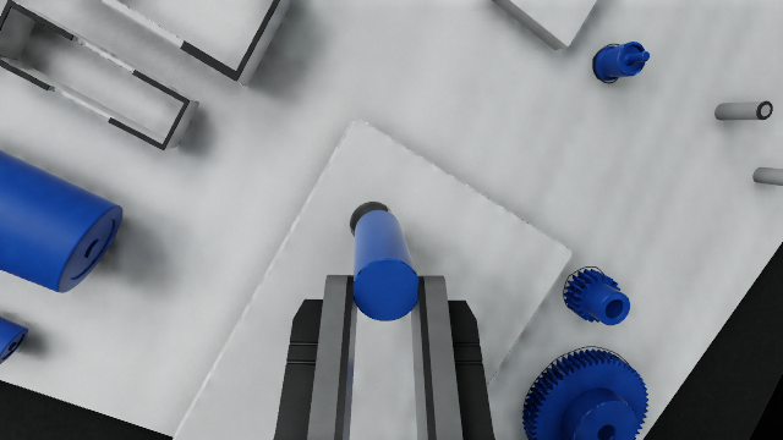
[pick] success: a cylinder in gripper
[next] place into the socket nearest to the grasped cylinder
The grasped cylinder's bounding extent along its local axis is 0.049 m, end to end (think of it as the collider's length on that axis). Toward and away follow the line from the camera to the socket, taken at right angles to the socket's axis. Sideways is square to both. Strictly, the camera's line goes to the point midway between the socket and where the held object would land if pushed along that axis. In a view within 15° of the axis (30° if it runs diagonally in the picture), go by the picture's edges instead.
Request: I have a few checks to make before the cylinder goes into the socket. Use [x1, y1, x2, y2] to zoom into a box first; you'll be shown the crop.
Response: [310, 170, 470, 330]
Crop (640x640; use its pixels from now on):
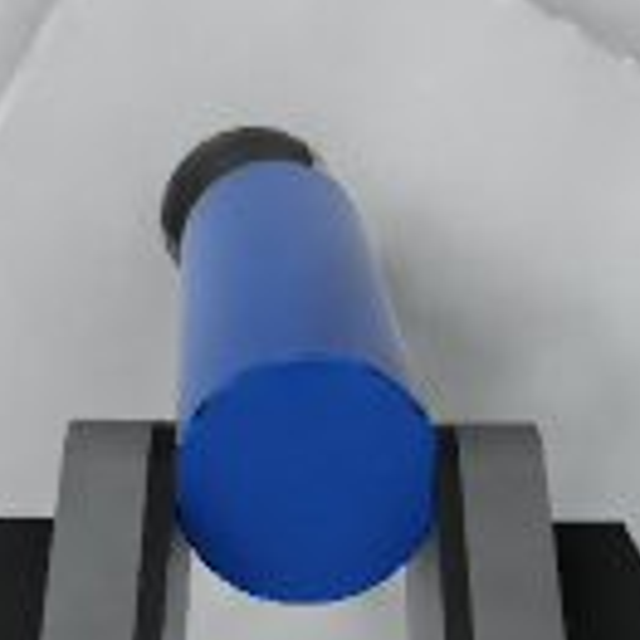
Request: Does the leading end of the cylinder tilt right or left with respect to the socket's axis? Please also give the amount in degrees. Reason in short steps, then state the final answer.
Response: Leading end at [274, 248]
30 mm back along its center line: [291, 369]
If it were straight, that would be at [340, 355]
The difference has a component of 48.6 px left
At about 14.38 px/mm, that's 48.6 / 14.38 = 3.4 mm
Its rear end leans asin(3.4 / 30) = 7° that way, so its leading end points right
Final answer: right, 7°
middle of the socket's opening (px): [252, 216]
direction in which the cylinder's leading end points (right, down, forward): [-0.07, -0.25, 0.96]
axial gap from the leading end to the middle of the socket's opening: 12.1 mm
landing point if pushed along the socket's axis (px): [254, 215]
